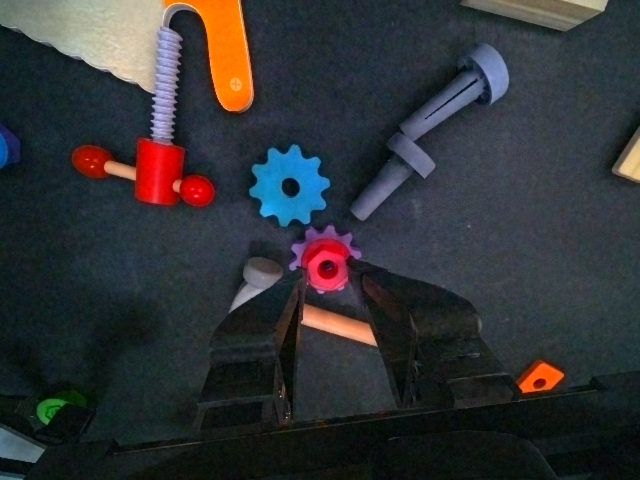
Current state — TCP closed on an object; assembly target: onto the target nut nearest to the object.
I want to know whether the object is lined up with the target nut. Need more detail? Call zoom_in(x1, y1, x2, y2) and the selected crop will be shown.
zoom_in(270, 220, 370, 320)
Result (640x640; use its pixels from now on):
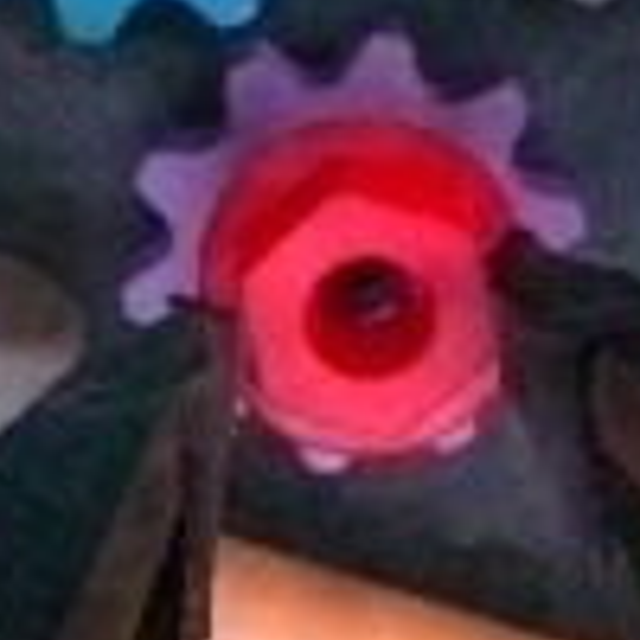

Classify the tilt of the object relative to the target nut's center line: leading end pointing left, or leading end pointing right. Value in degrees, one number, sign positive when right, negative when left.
0

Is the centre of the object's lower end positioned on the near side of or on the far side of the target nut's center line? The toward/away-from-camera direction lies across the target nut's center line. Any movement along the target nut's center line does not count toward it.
near side

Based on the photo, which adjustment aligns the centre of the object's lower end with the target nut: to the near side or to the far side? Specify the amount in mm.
far side, 5.2 mm

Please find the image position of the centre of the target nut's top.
[368, 314]

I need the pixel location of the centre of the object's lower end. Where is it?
[360, 269]

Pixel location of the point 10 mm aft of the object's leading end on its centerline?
[367, 307]

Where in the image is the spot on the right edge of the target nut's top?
[529, 286]

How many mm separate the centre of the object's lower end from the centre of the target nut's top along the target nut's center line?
0.1 mm

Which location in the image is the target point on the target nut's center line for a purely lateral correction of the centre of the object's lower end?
[368, 314]

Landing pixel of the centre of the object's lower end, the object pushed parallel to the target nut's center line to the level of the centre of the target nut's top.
[360, 269]

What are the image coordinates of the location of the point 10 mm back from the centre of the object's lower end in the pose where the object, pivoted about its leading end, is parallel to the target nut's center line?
[367, 307]
